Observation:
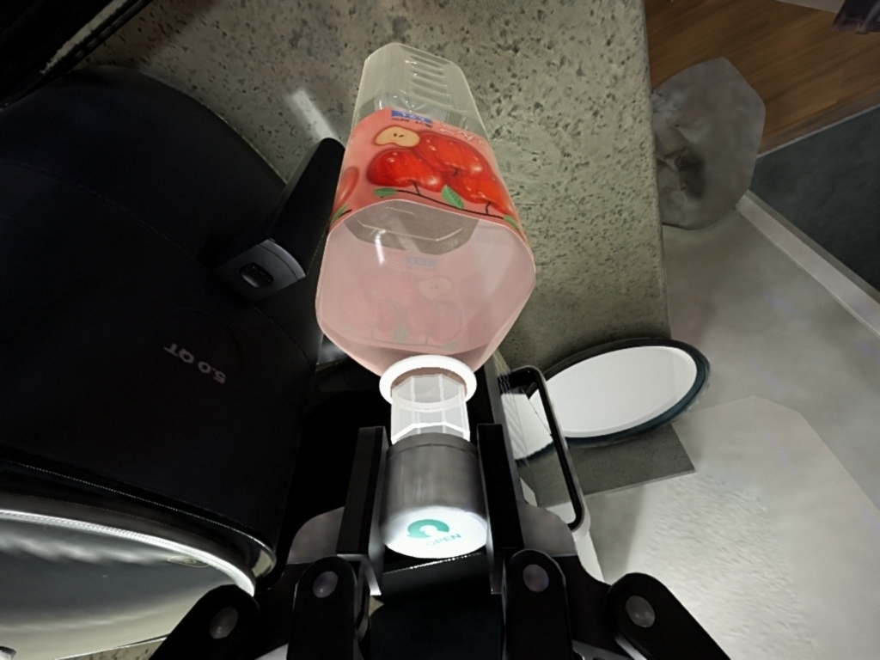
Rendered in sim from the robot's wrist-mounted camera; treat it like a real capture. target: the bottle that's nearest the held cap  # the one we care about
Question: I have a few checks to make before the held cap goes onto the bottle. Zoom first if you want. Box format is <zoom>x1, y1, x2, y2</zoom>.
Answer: <zoom>340, 400, 550, 610</zoom>
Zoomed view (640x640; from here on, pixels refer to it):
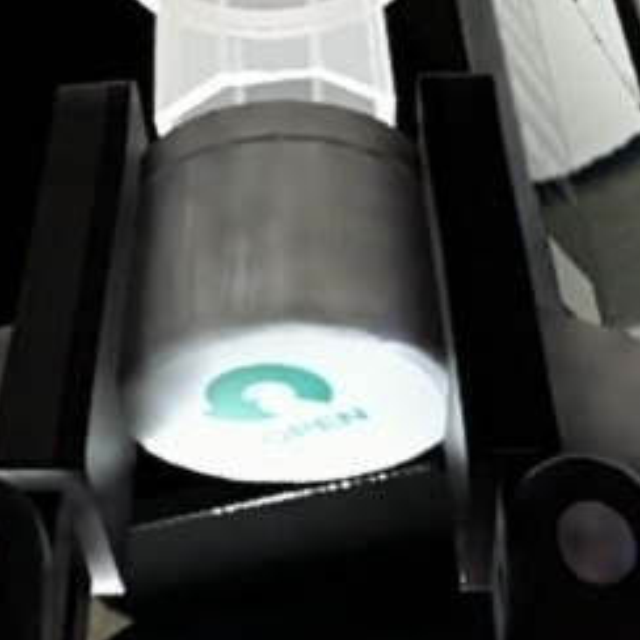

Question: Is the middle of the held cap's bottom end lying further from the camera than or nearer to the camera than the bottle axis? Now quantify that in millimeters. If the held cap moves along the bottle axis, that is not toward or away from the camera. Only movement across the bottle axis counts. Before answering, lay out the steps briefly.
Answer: Leading end at (285, 197), bottle at (278, 131)
Gap along the axis ≈ 5.2 mm
Pushed straight on, it lands at (281, 149)
Its miss has a component of 17.6 px further from the camera
Scale that way ≈ 4.57 px/mm
Offset = 17.6 / 4.57 = 3.9 mm
Final answer: further, 3.9 mm

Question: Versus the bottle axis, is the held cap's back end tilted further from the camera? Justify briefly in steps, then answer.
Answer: If it were straight, the held cap would be seen about 66° from end-on
It's seen about 56° from end-on
Its back end leans 66 - 56 = 10° nearer to the camera, so its leading end points further from the camera
Final answer: no

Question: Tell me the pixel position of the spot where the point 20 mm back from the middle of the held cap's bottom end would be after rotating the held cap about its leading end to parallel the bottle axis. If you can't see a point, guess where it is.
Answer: (299, 414)
